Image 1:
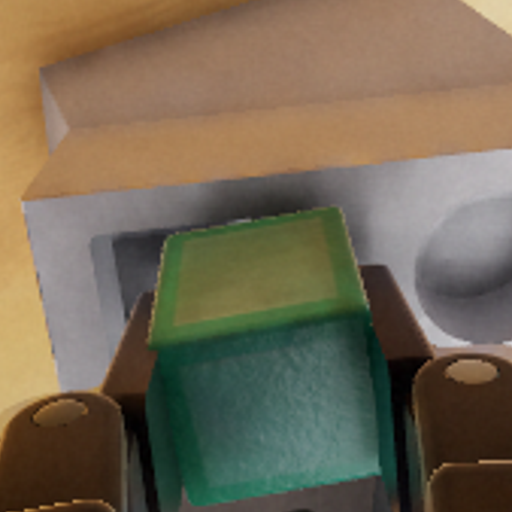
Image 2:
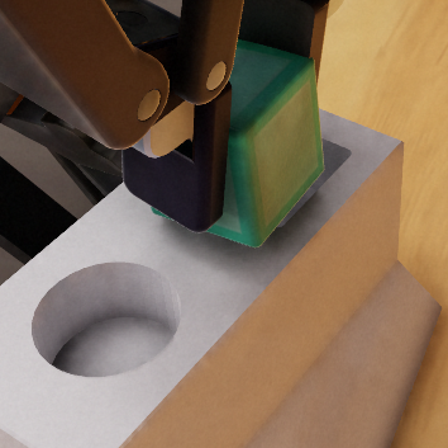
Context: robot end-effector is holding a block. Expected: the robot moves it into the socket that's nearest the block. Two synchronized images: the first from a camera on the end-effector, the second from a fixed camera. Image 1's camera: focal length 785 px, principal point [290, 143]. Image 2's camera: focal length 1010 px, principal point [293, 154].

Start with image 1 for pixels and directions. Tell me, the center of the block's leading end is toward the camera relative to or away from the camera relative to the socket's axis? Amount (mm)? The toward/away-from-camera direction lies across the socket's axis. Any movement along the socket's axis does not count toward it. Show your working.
Image 1: leading end at [266, 291], socket at [191, 305]
Image 2: leading end at [239, 191], socket at [265, 165]
Let g be the gap along the axis, d the offset away from image 1's camera, and s the offset to the right in image 1
s ≈ 12.5 mm
In image 1 it looks -3.3 mm out along the axis: 0.48 g + 0.87 d - 0.08 s = -3.3
In image 2 it looks -5.3 mm out along the axis: 0.76 g + 0.47 d - 0.46 s = -5.3
Solving: g = 3.4 mm, d = -4.5 mm
Answer: toward, 4.5 mm
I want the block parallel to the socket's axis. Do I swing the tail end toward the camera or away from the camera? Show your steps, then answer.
Leading end at [266, 291]
20 mm back along its center line: [271, 369]
If it were straight, that would be at [271, 359]
The difference has a component of 10.5 px away from the camera
At about 6.27 px/mm, that's 10.5 / 6.27 = 1.7 mm
Its tail end leans asin(1.7 / 20) = 5° that way, so its leading end points toward the camera
Answer: toward
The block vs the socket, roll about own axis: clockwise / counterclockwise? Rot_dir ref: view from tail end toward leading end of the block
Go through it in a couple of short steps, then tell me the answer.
Across its leading end, its midline runs from [180, 306] to [351, 276]
Matched to the socket, that would run from [179, 300] to [352, 281]
So it's rolled about 4° counterclockwise
Answer: counterclockwise
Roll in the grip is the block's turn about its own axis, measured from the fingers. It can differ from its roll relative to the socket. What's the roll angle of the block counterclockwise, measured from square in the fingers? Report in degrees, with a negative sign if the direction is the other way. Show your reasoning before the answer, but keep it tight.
Across its leading end, its midline runs from [180, 306] to [351, 276]
Square in the fingers, that would run from [179, 299] to [352, 282]
So it's rolled about 5° counterclockwise
Answer: 5
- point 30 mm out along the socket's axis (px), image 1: [179, 417]
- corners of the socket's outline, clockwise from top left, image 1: [87, 236], [271, 216], [287, 369], [115, 389]
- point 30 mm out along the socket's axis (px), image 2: [258, 55]
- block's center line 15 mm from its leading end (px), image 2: [230, 135]
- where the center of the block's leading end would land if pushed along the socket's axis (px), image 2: [240, 203]
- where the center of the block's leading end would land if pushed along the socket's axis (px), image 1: [265, 281]
